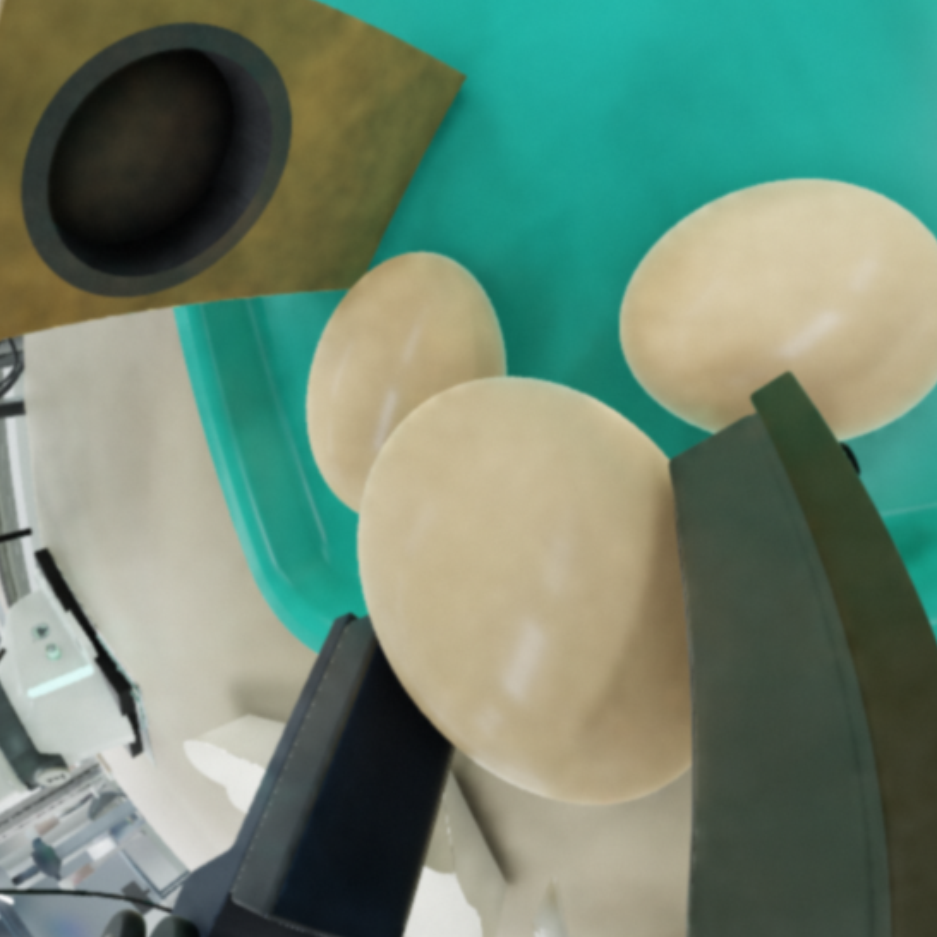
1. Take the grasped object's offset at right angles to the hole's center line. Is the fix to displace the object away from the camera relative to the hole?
No
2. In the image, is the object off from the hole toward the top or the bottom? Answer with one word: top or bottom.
bottom
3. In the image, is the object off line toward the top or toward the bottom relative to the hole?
Toward the bottom
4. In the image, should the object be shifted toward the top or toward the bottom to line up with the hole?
Toward the top
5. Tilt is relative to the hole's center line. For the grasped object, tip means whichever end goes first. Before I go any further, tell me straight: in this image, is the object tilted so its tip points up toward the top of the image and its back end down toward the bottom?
Yes
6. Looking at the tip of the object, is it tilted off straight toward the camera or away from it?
Toward
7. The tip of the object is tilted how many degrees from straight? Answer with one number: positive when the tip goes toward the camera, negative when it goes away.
+14°
